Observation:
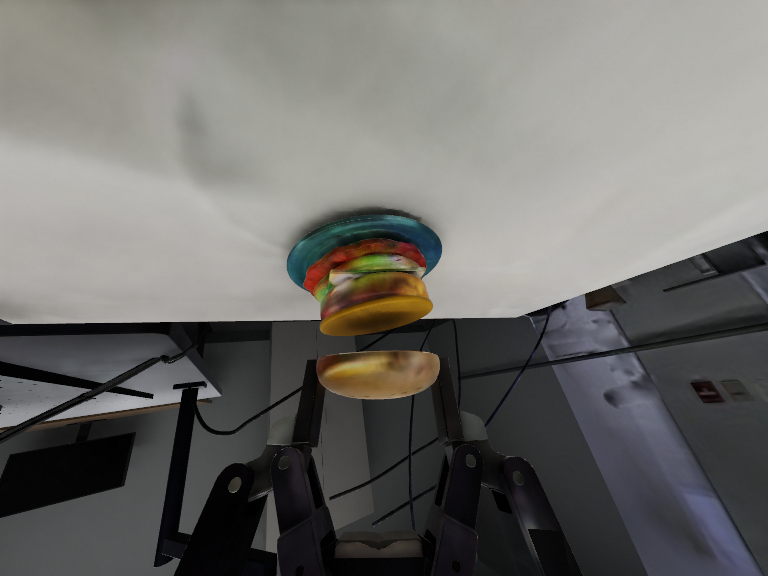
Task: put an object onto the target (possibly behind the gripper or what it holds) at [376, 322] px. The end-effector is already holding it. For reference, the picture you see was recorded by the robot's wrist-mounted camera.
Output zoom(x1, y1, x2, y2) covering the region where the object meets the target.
zoom(280, 260, 510, 490)
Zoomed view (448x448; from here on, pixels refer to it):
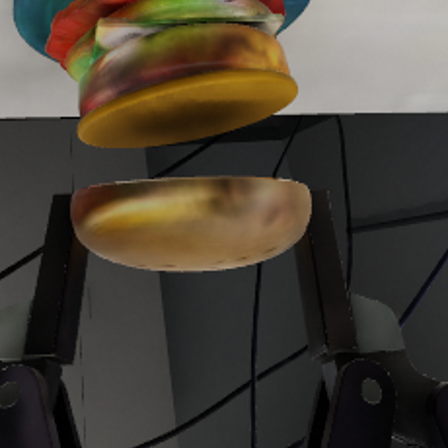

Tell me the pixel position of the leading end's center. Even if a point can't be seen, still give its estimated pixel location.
x=192, y=188

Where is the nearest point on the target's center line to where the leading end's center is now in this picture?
x=197, y=188

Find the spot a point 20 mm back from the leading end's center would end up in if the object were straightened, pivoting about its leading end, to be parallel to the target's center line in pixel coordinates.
x=203, y=262

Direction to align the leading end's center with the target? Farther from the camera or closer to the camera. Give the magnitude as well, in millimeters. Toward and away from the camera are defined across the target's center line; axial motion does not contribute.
Unclear from this view: somewhere between 8.0 mm closer and 3.0 mm farther. A closer look or another angle would help.

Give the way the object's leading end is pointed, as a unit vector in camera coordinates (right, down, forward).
[-0.03, -0.93, 0.37]

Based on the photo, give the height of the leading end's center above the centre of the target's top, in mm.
20.6 mm

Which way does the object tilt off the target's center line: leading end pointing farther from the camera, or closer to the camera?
Closer

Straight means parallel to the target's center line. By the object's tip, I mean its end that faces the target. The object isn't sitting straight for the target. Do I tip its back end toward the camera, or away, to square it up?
Toward

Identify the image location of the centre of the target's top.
x=187, y=121

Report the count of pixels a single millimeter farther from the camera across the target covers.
0.8

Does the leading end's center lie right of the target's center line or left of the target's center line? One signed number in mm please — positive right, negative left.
-1.5

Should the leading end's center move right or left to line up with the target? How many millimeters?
Right, 1.5 mm

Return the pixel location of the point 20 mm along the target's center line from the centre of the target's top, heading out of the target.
x=197, y=186

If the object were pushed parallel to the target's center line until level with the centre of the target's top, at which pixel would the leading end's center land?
x=182, y=121

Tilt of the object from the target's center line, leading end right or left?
Right

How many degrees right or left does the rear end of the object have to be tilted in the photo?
8° right.
